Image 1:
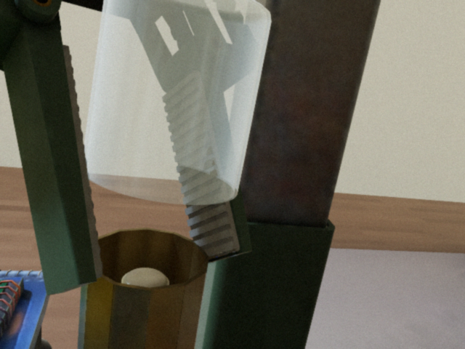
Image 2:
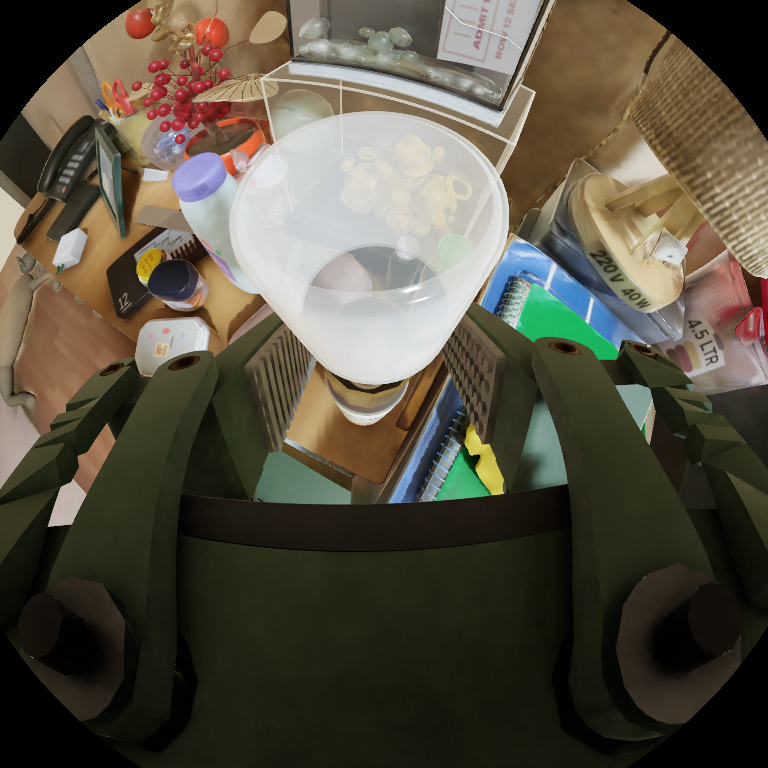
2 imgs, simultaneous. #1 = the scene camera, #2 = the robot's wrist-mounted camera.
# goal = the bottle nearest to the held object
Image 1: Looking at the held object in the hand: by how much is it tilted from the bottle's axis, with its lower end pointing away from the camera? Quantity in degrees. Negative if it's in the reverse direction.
-4
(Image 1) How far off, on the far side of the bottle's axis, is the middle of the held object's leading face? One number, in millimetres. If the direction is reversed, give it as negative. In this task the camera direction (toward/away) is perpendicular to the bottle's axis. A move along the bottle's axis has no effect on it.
-3
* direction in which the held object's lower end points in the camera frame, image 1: [-0.20, 0.95, 0.22]
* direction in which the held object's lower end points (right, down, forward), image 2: [0.00, 0.14, 0.99]
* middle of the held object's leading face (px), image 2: [375, 308]
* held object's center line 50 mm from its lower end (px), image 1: [190, 9]
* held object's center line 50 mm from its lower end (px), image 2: [367, 195]
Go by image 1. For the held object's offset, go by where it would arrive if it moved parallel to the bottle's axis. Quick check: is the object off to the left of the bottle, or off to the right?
It's off to the right.
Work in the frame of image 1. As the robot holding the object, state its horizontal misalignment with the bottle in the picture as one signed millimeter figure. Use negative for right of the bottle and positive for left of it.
-2 mm
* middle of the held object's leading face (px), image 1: [161, 178]
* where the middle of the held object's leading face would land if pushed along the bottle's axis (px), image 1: [152, 259]
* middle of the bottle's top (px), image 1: [148, 254]
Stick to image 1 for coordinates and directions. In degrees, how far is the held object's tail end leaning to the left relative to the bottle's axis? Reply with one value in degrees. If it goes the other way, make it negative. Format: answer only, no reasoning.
-3
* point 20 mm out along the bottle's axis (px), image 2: [373, 327]
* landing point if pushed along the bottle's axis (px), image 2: [371, 336]
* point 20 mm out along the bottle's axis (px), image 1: [154, 198]
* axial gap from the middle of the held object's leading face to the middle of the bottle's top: 28 mm
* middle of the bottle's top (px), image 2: [370, 345]
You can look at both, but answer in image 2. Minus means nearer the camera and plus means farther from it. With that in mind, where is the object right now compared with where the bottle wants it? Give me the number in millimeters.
+3 mm
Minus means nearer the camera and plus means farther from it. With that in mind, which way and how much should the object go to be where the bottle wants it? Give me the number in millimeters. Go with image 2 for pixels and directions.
-3 mm
